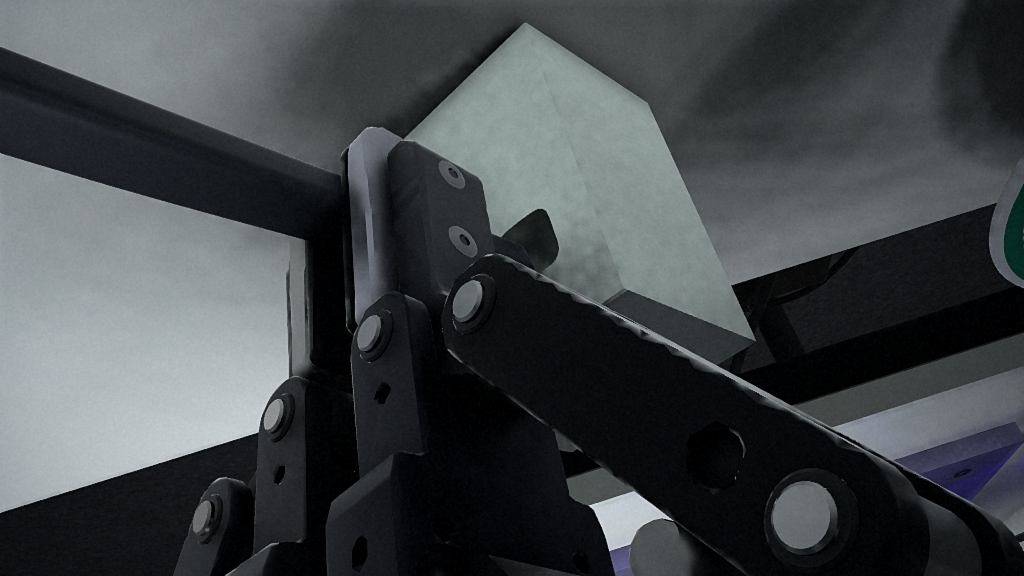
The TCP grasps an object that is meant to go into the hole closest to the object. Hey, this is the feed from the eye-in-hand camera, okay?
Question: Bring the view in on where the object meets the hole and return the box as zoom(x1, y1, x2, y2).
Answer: zoom(410, 160, 620, 370)
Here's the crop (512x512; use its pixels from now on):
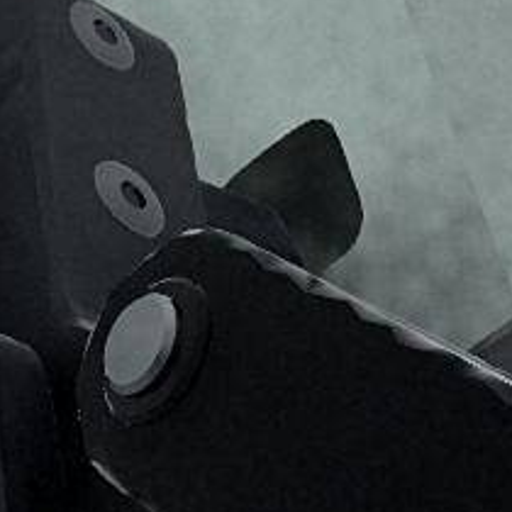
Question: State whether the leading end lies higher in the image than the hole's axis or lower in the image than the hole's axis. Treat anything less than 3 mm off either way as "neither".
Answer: lower
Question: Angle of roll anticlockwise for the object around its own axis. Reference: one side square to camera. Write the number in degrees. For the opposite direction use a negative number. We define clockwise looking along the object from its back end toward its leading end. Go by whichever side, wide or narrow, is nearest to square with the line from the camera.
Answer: -34.2
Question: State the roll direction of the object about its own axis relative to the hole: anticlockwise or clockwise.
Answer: anticlockwise
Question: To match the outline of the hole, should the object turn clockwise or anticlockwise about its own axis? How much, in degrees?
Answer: 9.4 deg clockwise
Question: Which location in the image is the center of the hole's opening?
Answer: (286, 214)
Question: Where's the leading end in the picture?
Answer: (258, 273)
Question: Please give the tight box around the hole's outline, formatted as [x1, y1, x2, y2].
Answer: [214, 118, 361, 312]
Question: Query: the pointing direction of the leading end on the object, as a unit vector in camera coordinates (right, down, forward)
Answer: [0.69, 0.21, 0.69]
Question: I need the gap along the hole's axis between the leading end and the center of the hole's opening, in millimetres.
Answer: 1.2
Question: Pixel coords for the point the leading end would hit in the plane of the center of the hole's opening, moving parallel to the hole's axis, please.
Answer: (268, 277)
